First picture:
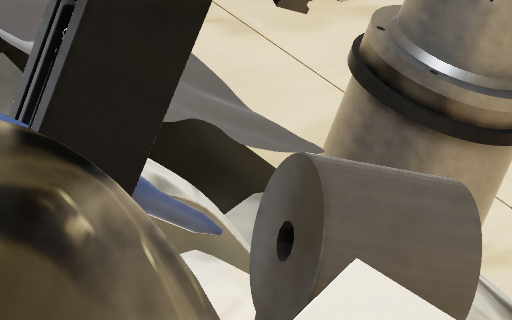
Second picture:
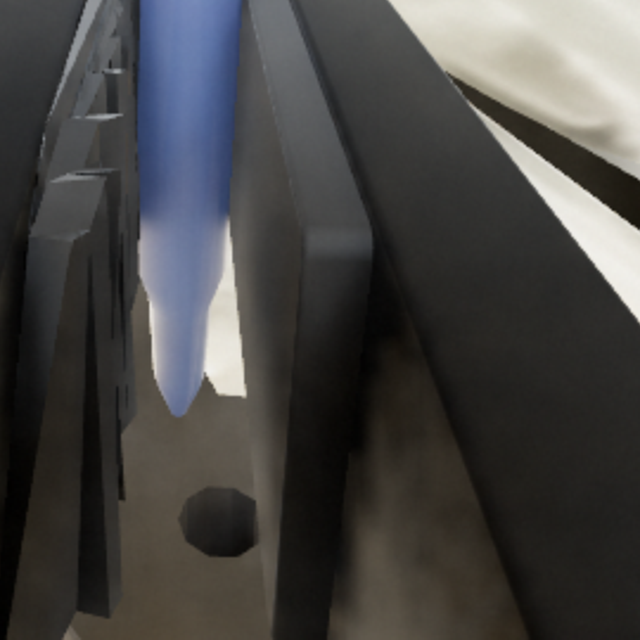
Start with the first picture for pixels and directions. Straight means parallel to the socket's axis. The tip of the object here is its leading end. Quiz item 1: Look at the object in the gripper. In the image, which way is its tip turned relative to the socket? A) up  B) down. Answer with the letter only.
B

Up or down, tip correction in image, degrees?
Up 13°

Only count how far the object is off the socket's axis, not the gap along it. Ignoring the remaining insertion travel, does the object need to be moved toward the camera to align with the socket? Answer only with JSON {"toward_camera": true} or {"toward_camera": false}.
{"toward_camera": false}

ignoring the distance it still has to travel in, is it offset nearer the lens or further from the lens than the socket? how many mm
nearer the lens, 7 mm

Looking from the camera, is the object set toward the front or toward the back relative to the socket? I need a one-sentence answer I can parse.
It is set toward the front.

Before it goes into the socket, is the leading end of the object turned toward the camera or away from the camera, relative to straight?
away

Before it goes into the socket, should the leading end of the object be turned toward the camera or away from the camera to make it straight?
toward
